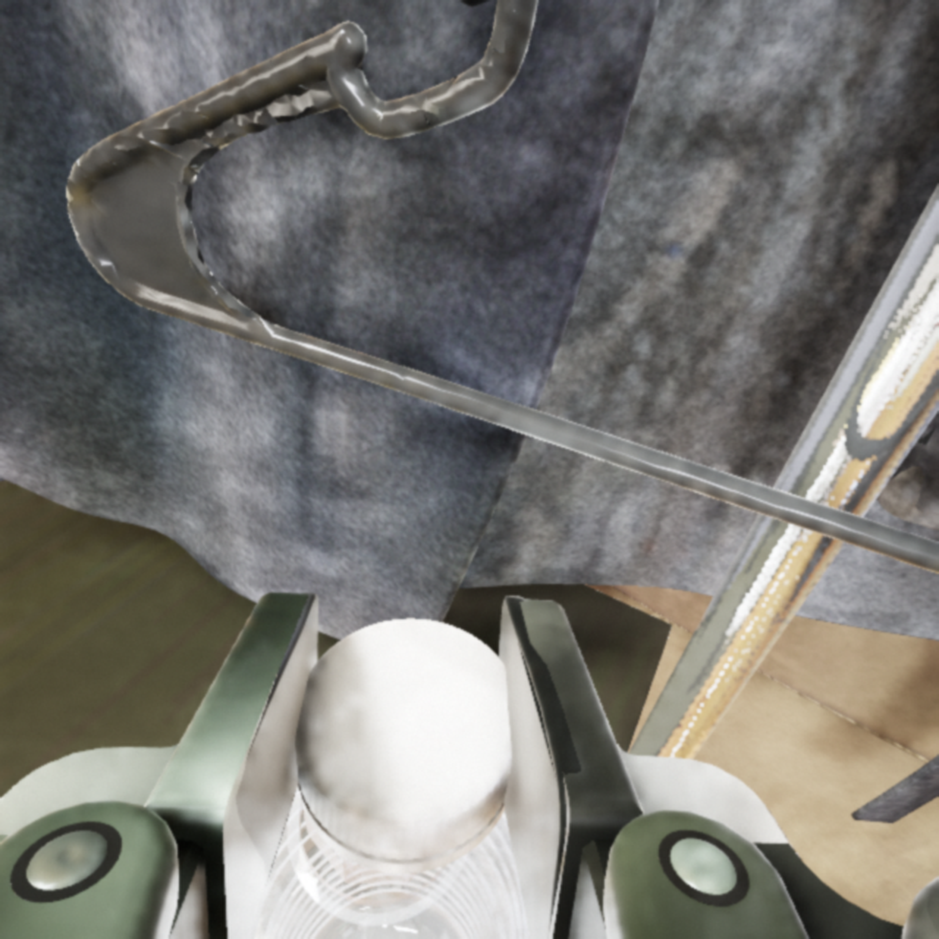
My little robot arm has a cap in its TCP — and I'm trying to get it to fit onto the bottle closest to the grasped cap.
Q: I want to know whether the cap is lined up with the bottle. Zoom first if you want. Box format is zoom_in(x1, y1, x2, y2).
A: zoom_in(200, 529, 610, 939)
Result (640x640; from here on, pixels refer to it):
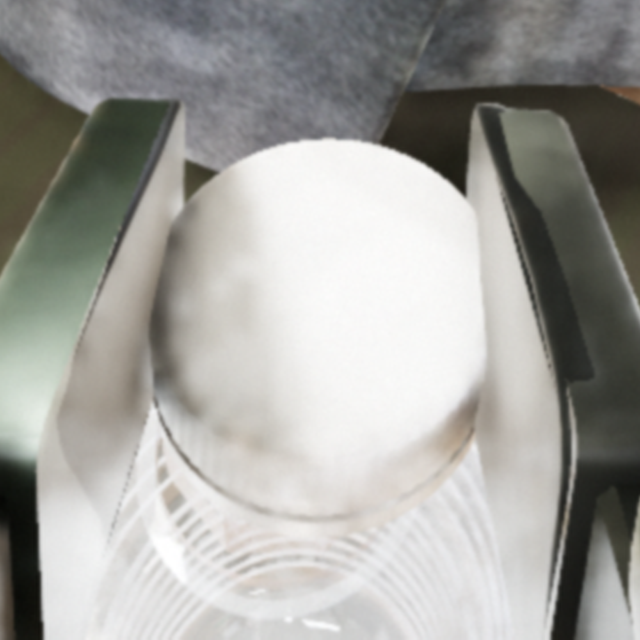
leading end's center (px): (324, 353)
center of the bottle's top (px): (285, 394)
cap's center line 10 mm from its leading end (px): (327, 285)
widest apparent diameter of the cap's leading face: 341 px
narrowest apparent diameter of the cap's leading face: 324 px
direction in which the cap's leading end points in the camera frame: [-0.08, 0.80, 0.59]
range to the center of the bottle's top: 10.5 cm
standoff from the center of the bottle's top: 13 mm
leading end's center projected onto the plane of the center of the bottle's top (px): (322, 416)
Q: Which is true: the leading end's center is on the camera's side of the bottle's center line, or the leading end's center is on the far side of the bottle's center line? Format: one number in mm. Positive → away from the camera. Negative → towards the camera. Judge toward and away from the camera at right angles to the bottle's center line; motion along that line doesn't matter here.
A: -2
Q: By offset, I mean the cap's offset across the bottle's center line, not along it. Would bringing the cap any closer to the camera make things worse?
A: Yes
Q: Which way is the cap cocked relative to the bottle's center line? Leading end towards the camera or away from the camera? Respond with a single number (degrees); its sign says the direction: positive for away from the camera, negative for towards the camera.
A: -5
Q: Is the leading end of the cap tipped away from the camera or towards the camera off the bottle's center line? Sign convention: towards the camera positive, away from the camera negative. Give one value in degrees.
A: 5
